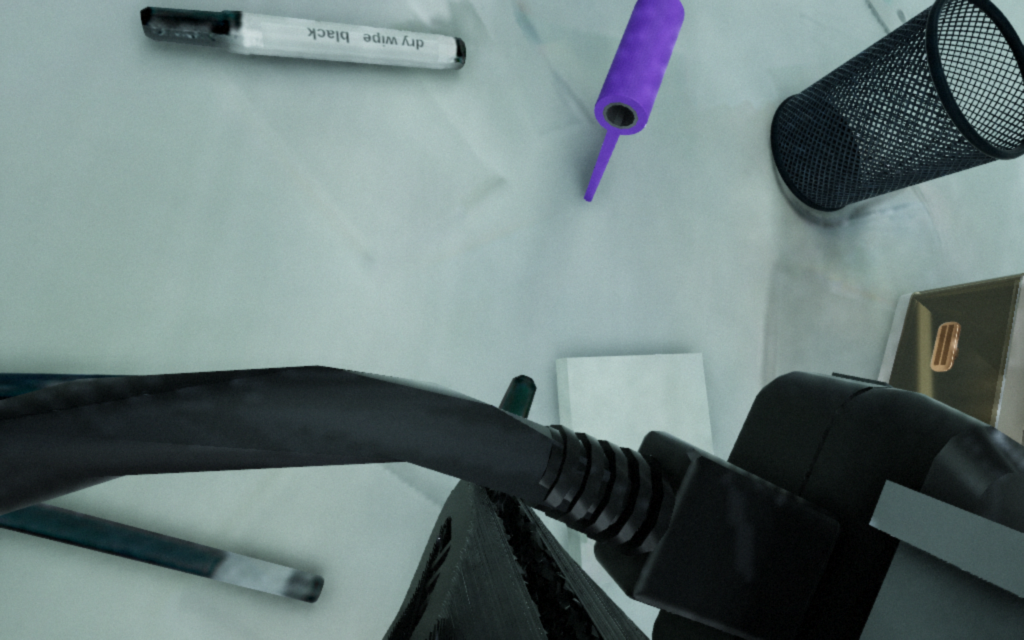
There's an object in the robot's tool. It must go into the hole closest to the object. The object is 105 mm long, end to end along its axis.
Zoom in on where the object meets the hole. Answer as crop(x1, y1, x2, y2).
crop(400, 0, 920, 520)
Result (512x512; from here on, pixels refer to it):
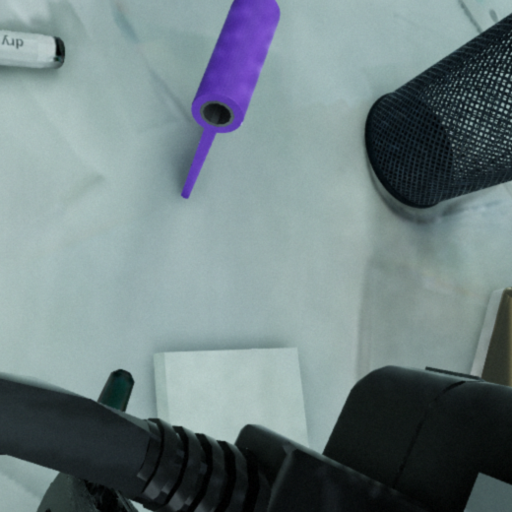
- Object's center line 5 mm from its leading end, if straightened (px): (119, 386)
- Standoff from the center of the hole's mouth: 110.4 mm
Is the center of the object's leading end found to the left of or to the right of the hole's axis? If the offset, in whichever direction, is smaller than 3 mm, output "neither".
neither
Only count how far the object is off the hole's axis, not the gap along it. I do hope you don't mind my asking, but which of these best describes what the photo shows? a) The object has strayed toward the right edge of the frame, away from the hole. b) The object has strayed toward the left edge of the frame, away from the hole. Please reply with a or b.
a
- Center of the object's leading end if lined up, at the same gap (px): (118, 373)
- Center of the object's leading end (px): (124, 371)
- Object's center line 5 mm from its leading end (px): (119, 386)
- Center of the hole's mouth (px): (216, 114)
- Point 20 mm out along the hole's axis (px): (201, 154)
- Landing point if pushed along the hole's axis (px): (224, 104)
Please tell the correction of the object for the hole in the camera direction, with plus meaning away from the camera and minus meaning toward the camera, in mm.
+6.1 mm
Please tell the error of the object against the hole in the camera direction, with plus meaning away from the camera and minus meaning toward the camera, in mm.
-6.1 mm
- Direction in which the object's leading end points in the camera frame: [0.36, -0.88, 0.30]
